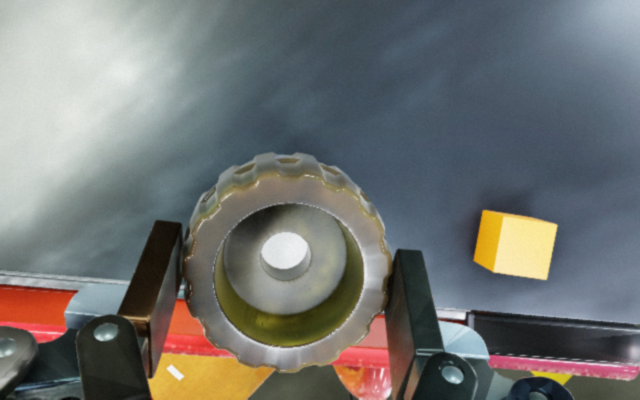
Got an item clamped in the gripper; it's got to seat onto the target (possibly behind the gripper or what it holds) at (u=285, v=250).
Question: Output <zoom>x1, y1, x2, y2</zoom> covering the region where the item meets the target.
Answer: <zoom>140, 80, 410, 350</zoom>
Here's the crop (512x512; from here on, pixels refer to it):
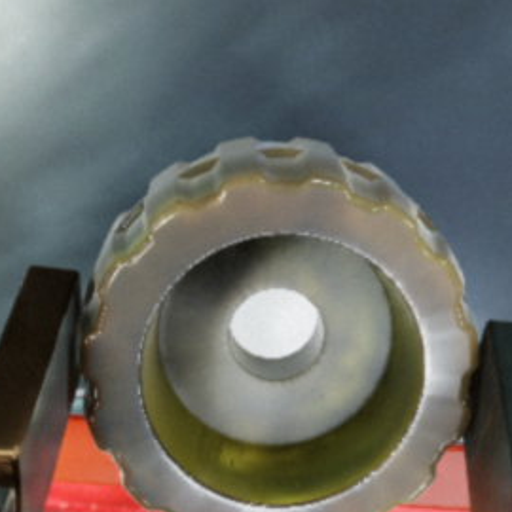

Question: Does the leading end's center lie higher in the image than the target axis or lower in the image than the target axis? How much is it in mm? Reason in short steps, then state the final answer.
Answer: Leading end at (272, 313), target at (275, 323)
Gap along the axis ≈ 3.2 mm
Pushed straight on, it lands at (271, 310)
Its miss has a component of 13.4 px up in the image
Scale that way ≈ 5.63 px/mm
Offset = 13.4 / 5.63 = 2.4 mm
So: 2.4 mm higher

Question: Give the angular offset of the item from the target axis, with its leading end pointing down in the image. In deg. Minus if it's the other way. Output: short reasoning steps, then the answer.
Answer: Leading end at (272, 313)
30 mm back along its center line: (283, 369)
If it were straight, that would be at (283, 354)
The difference has a component of 15.8 px down in the image
At about 6.77 px/mm, that's 15.8 / 6.77 = 2.3 mm
Its tail end leans asin(2.3 / 30) = 4° that way, so its leading end points up in the image
So: -4
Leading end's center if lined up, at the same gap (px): (276, 327)
